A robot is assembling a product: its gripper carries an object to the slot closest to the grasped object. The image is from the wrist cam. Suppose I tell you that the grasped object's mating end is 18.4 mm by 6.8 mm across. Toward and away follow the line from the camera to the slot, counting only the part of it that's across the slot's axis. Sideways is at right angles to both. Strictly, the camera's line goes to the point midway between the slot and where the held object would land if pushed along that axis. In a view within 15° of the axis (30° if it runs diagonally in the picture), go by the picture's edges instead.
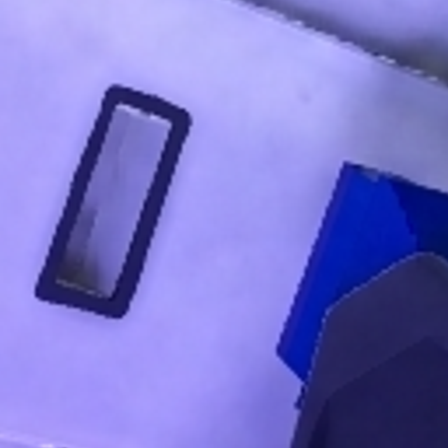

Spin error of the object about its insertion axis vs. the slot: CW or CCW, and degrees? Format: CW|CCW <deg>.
CCW 4.7
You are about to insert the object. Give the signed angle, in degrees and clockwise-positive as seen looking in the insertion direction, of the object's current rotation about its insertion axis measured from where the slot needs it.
-4.7°
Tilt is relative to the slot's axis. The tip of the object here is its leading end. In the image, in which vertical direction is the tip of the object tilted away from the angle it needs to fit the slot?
Up
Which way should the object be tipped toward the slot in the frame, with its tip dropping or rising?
dropping
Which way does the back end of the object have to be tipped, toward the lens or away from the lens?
Away from the lens
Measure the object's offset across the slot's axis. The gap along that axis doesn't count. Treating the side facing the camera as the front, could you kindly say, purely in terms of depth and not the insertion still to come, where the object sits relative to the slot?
Behind it
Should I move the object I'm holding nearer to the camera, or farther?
I should move it nearer.
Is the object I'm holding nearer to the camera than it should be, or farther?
It's farther than it should be.
